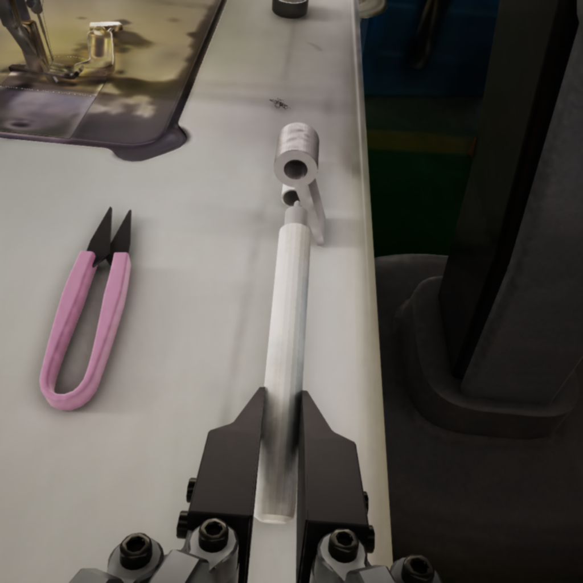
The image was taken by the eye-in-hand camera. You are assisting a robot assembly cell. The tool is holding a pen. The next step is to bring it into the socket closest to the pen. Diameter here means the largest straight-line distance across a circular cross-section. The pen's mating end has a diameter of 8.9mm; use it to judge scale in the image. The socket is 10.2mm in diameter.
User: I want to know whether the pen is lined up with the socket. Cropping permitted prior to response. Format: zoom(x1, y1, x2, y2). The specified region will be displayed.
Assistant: zoom(210, 90, 390, 270)
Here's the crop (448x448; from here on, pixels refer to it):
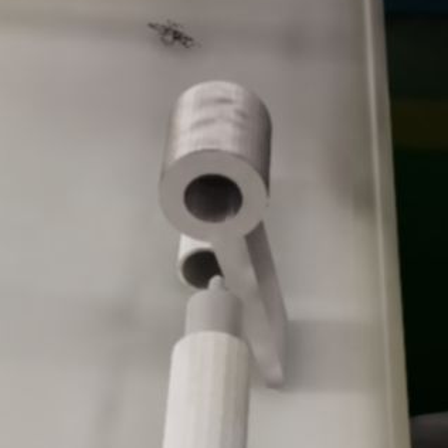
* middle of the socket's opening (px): (213, 198)
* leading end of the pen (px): (217, 277)
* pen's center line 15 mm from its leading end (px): (212, 351)
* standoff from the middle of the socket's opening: 23.6 mm
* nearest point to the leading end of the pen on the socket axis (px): (204, 286)
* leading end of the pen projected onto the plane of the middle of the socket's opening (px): (225, 189)
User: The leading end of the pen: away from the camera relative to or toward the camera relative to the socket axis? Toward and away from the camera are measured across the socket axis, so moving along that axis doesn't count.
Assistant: toward
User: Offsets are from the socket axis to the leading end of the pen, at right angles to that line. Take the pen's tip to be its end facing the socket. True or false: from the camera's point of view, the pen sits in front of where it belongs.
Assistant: True
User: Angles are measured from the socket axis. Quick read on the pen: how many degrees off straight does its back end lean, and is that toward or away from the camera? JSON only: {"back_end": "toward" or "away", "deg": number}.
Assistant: {"back_end": "away", "deg": 8.6}
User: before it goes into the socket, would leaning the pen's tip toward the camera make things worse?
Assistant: yes
